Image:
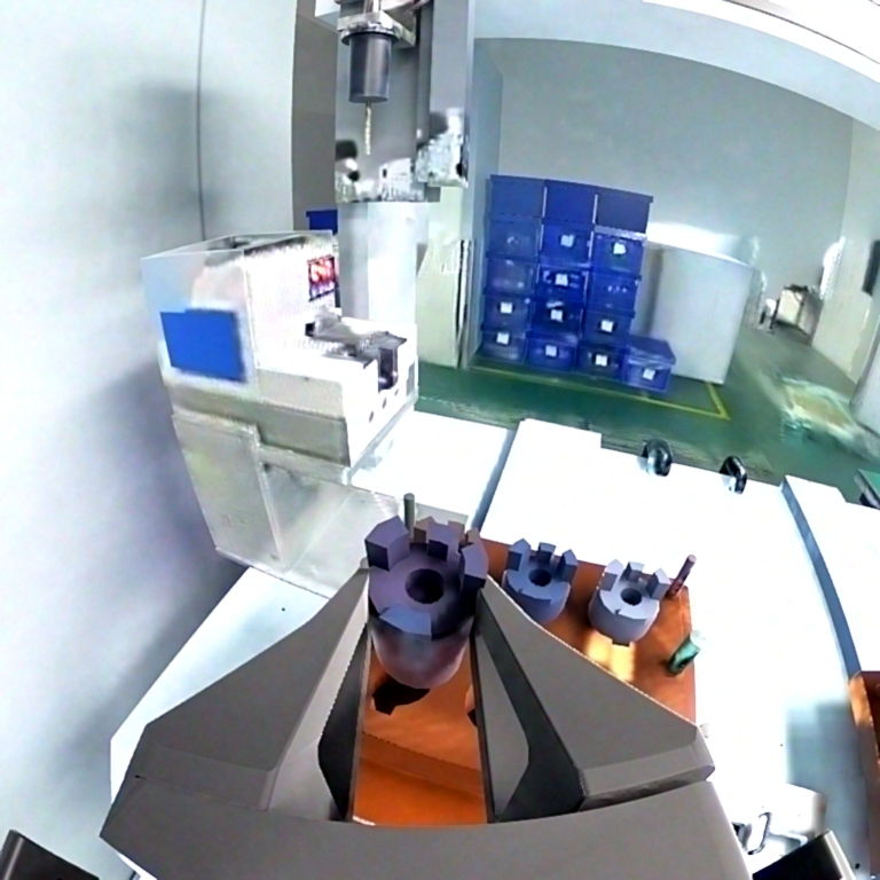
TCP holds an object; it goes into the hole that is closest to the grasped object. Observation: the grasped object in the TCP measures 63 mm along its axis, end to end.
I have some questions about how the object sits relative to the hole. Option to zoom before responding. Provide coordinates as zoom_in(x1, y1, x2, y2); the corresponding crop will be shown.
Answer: zoom_in(220, 510, 560, 850)
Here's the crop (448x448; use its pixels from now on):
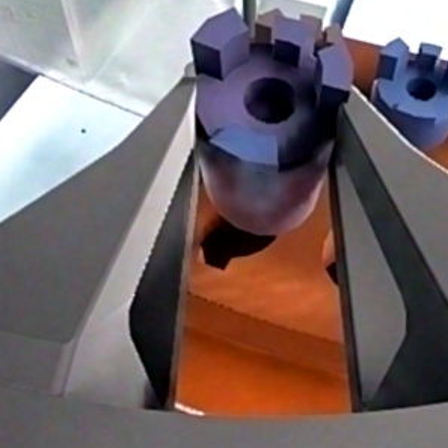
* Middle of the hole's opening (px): [232, 218]
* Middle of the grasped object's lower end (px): [263, 185]
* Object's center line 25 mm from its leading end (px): [264, 150]
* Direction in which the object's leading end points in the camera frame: [-0.05, 0.72, 0.69]
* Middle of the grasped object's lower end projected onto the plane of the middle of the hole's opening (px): [263, 219]
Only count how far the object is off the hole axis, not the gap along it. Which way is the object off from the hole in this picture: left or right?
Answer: right
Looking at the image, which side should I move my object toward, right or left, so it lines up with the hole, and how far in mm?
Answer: Left, 9 mm
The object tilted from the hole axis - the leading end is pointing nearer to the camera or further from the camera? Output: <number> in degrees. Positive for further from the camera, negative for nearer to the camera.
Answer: 12
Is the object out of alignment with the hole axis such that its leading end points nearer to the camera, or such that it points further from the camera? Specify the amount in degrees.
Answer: 12° further
